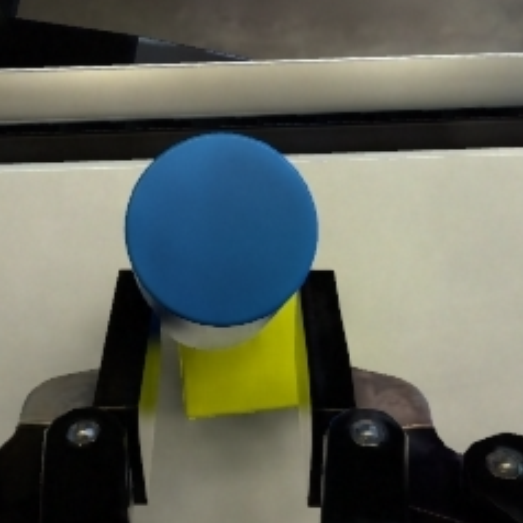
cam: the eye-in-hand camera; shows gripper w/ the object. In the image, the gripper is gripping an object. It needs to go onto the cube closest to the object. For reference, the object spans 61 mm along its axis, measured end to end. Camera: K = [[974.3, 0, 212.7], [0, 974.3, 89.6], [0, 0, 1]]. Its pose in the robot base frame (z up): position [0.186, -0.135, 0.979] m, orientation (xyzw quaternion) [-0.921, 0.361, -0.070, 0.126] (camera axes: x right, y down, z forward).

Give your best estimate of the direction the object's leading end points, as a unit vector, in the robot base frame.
[-0.02, -0.02, -1.00]
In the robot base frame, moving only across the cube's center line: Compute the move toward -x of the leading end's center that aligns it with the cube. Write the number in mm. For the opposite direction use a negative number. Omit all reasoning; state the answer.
+3.9
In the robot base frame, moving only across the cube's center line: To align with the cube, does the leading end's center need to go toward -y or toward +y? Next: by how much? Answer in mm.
14.8 mm -y
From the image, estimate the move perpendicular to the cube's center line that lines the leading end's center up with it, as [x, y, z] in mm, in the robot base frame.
[-3.9, -14.8, 0.0]
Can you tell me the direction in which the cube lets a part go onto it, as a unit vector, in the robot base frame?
[0.00, 0.00, -1.00]
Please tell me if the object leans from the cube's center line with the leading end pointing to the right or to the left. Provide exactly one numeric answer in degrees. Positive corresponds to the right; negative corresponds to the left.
0
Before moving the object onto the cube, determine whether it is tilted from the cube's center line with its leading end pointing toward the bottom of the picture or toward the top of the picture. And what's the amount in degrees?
1 deg down
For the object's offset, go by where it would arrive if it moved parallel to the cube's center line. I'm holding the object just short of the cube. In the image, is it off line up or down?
up
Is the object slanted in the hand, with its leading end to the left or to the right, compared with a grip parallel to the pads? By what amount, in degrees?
3 deg left
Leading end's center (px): (212, 277)
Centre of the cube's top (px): (245, 343)
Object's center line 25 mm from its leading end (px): (216, 261)
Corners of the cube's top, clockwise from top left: (173, 282), (302, 269), (320, 405), (185, 420)
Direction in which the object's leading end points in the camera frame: [-0.04, 0.31, 0.95]
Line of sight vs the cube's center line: 4 deg
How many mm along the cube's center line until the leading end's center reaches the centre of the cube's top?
Hard to tell when looking along the axis: roughly 0 to 6 mm. A side view would help.
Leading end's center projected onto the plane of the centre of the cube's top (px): (211, 279)
